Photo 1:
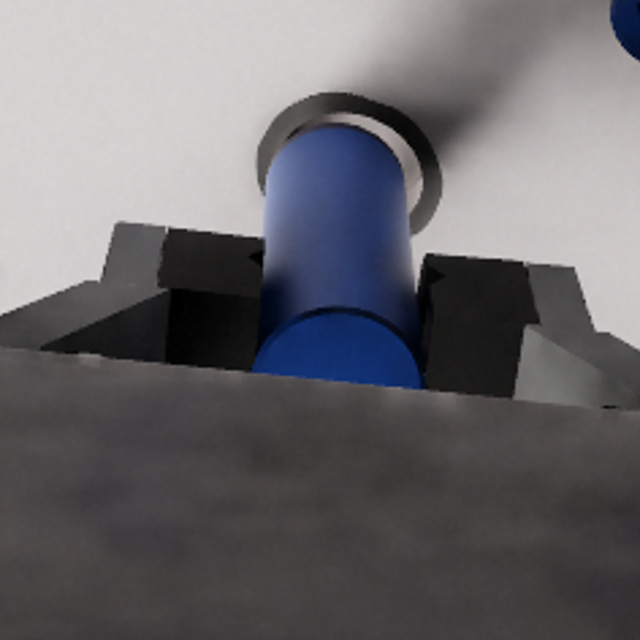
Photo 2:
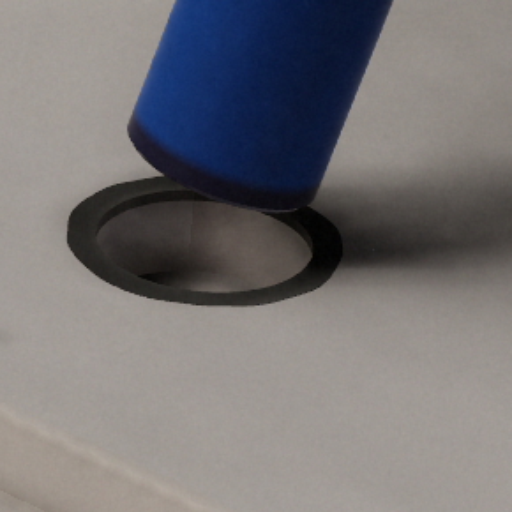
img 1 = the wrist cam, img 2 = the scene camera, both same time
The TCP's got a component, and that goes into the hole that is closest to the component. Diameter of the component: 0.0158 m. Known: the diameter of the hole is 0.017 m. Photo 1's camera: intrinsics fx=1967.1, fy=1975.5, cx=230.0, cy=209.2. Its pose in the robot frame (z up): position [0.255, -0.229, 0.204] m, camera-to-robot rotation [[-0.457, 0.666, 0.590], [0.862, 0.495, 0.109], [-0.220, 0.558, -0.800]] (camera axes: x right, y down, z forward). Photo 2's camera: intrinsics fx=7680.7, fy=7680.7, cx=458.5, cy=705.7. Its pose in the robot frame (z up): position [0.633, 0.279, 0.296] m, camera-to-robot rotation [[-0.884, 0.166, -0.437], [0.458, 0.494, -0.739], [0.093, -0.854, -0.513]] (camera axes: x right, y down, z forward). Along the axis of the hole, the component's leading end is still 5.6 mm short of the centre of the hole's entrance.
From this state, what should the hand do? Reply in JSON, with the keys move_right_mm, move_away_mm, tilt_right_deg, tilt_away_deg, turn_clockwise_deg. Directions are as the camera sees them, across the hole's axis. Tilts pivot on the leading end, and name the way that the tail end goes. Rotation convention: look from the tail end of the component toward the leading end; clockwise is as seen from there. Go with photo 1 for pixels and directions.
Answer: {"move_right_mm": 1.1, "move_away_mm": 2.0, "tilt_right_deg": -7, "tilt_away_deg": 15, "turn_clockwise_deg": 0}
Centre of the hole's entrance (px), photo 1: (348, 176)
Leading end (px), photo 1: (335, 186)
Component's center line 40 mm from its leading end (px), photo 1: (337, 343)
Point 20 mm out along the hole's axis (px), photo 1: (317, 277)
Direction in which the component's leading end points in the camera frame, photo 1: [0.04, -0.38, 0.92]
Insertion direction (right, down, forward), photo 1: [0.22, -0.56, 0.80]
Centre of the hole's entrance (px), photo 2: (204, 240)
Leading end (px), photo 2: (219, 165)
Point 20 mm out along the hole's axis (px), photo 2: (224, 11)
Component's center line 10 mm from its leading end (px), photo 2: (263, 53)
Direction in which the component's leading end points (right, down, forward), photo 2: [-0.35, 0.84, 0.41]
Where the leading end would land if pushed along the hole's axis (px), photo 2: (214, 228)
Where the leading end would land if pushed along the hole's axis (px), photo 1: (343, 160)
